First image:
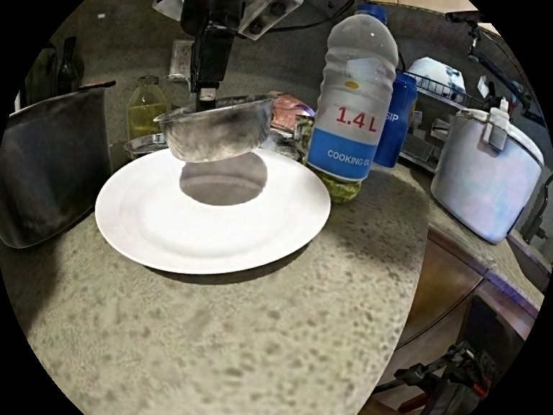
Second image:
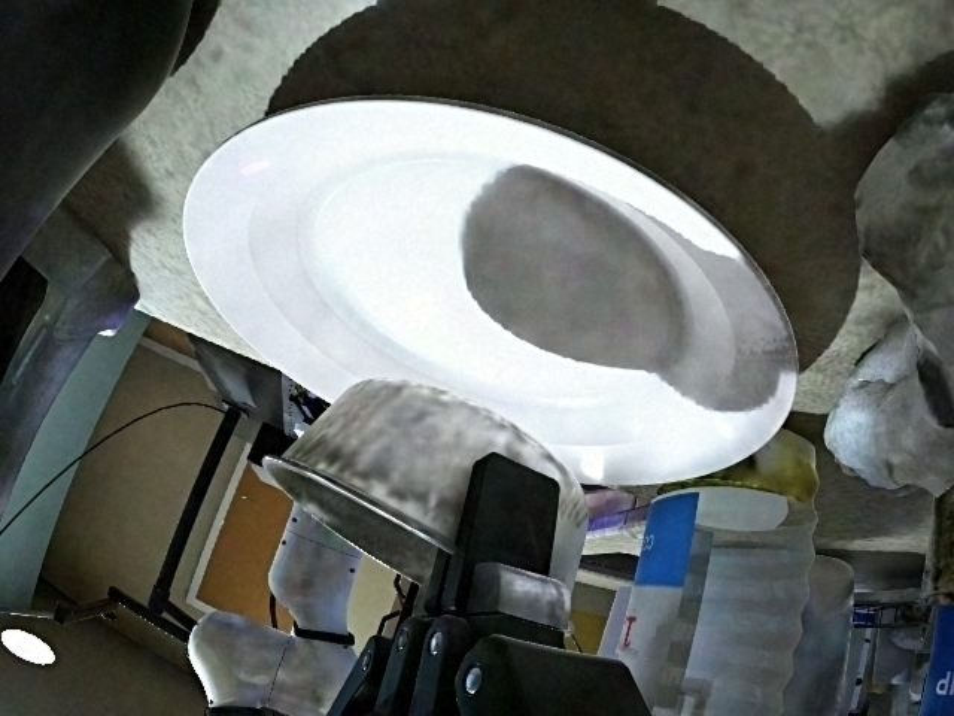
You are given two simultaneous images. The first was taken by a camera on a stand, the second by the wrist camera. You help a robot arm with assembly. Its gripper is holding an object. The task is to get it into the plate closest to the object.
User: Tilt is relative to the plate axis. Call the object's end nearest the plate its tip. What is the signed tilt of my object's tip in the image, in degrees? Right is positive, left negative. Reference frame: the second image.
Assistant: 11°

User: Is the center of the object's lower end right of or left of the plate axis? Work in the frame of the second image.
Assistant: right

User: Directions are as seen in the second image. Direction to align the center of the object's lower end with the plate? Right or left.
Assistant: left

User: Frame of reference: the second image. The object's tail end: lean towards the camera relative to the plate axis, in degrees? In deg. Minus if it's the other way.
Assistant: 7

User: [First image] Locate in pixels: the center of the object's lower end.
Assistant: (220, 145)

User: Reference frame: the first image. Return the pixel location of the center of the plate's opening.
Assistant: (211, 175)

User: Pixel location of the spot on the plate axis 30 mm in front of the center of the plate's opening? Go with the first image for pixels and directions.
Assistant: (211, 145)

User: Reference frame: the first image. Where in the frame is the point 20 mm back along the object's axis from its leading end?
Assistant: (217, 125)

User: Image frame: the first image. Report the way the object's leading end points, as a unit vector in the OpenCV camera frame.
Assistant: [0.05, 0.80, 0.60]

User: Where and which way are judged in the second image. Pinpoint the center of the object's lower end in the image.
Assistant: (466, 457)

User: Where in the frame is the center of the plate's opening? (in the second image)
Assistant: (461, 377)

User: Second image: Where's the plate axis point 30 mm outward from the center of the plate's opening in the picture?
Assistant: (435, 451)

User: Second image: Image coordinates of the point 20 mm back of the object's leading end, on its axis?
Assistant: (439, 505)

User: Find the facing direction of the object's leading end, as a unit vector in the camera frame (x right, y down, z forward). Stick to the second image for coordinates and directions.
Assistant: [0.44, -0.73, 0.52]

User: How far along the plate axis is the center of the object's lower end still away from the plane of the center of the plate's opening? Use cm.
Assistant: 2.86 cm

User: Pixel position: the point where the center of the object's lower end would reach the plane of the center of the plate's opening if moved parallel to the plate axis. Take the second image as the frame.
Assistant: (489, 385)

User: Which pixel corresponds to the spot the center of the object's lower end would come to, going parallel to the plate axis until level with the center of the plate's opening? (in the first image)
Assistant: (219, 172)

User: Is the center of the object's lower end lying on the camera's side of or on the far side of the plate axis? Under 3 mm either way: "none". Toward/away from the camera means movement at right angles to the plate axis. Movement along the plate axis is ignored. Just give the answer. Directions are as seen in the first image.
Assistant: far side

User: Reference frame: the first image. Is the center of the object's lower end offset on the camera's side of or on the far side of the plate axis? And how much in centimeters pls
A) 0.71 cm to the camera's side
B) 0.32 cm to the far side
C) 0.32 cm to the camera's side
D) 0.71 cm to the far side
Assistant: D

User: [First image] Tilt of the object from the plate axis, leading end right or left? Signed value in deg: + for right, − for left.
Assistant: 13

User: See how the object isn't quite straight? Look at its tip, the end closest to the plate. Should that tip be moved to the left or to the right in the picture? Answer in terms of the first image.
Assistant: Left
